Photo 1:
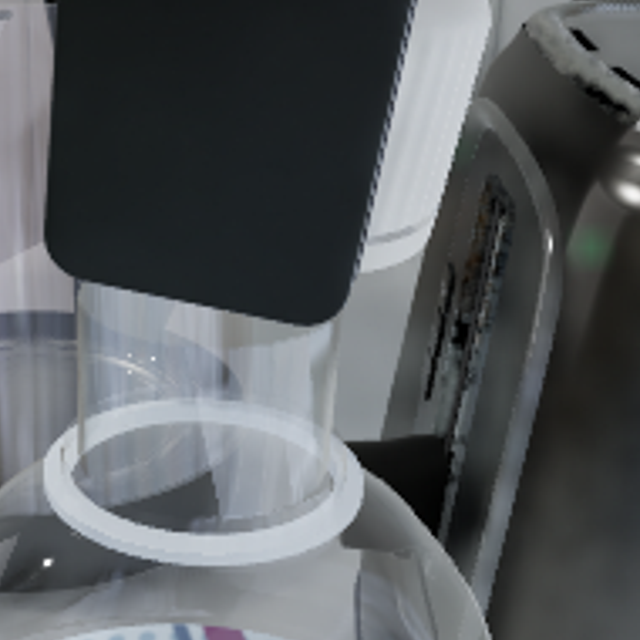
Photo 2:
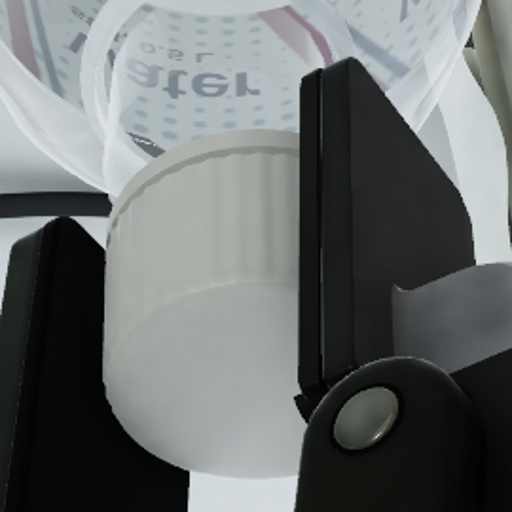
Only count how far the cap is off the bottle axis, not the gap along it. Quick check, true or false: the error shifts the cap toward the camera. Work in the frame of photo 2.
False

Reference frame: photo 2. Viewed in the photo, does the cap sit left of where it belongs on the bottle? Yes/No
No

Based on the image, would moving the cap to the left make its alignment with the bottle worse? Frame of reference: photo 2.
No

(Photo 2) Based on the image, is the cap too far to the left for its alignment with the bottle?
No

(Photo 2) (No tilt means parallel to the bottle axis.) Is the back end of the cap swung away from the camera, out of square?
Yes

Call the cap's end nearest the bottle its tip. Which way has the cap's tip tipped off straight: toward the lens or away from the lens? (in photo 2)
Toward the lens, by 11°.

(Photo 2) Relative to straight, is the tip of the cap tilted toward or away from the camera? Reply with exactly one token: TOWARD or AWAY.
TOWARD
